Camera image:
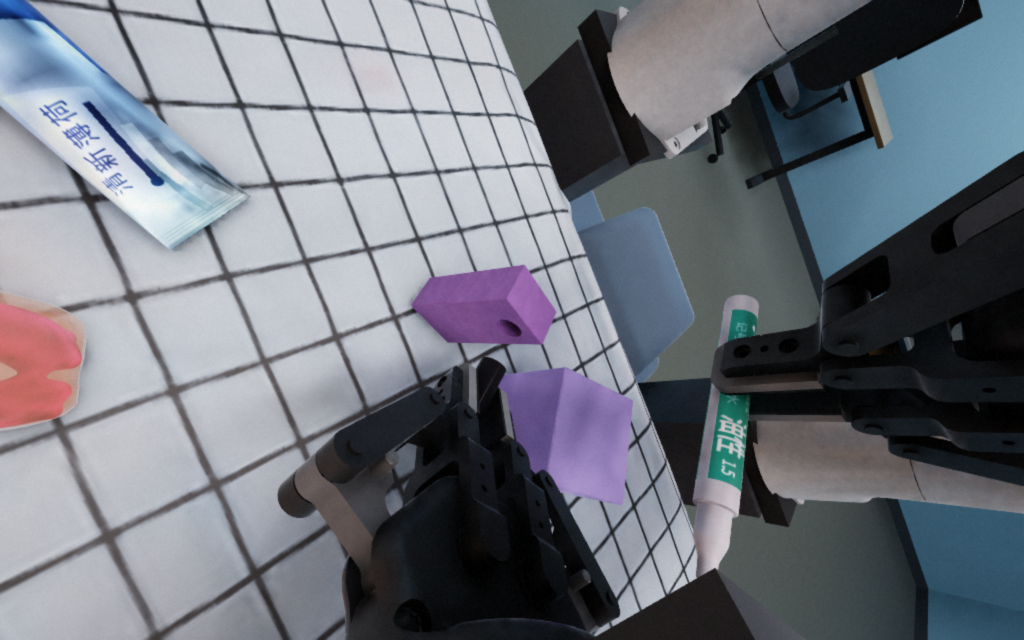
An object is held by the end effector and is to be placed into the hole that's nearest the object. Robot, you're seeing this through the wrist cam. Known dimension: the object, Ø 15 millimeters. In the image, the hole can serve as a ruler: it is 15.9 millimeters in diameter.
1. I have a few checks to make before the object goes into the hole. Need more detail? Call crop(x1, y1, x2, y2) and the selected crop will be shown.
crop(450, 270, 570, 390)
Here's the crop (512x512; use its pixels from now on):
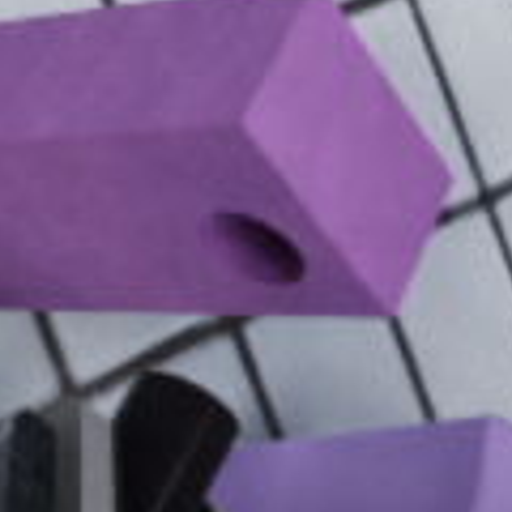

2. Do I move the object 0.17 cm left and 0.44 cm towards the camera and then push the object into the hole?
Not yet. That move goes the wrong way. Shift the object 0.17 cm left and 0.44 cm away from the camera. Then slide it straight in.
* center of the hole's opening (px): (250, 248)
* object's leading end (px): (186, 404)
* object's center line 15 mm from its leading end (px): (131, 507)
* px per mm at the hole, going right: 7.5
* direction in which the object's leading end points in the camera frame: [0.41, -0.77, 0.49]
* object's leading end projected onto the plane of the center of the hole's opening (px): (268, 239)
